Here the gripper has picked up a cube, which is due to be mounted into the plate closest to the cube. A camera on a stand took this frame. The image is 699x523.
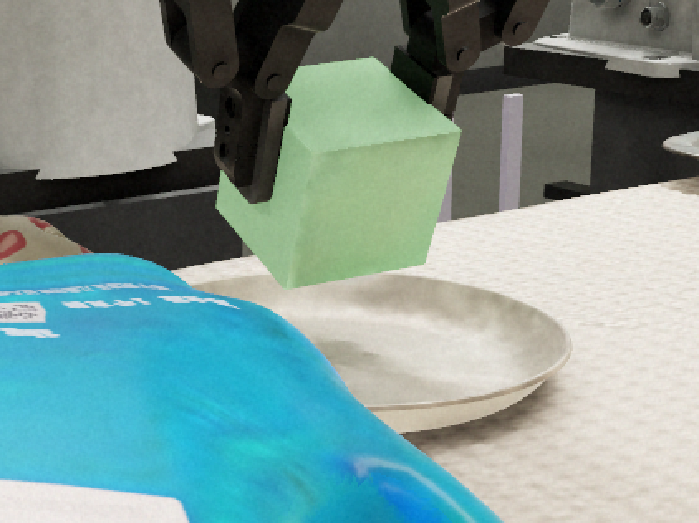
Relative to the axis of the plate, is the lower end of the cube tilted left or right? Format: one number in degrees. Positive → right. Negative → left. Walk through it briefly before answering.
Lower end at [317, 236]
30 mm back along its center line: [333, 156]
If it were straight, that would be at [318, 144]
The difference has a component of 14.8 px right
At about 3.27 px/mm, that's 14.8 / 3.27 = 4.5 mm
Its top leans asin(4.5 / 30) = 9° that way, so its lower end points left
=> -9
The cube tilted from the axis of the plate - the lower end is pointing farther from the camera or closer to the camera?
Farther
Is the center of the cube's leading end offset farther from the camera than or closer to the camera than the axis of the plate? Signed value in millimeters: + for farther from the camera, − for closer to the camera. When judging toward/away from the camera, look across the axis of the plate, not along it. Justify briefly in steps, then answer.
Lower end at [317, 236], plate at [333, 328]
Gap along the axis ≈ 25.3 mm
Pushed straight in, it lands at [317, 311]
Its miss has a component of 16.9 px farther from the camera
Scale that way ≈ 0.93 px/mm
Offset = 16.9 / 0.93 = 18.2 mm
=> +18.2
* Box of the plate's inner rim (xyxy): [118, 270, 565, 403]
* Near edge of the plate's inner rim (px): [334, 404]
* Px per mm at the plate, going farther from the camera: 1.0
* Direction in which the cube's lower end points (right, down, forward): [-0.03, 0.83, 0.56]
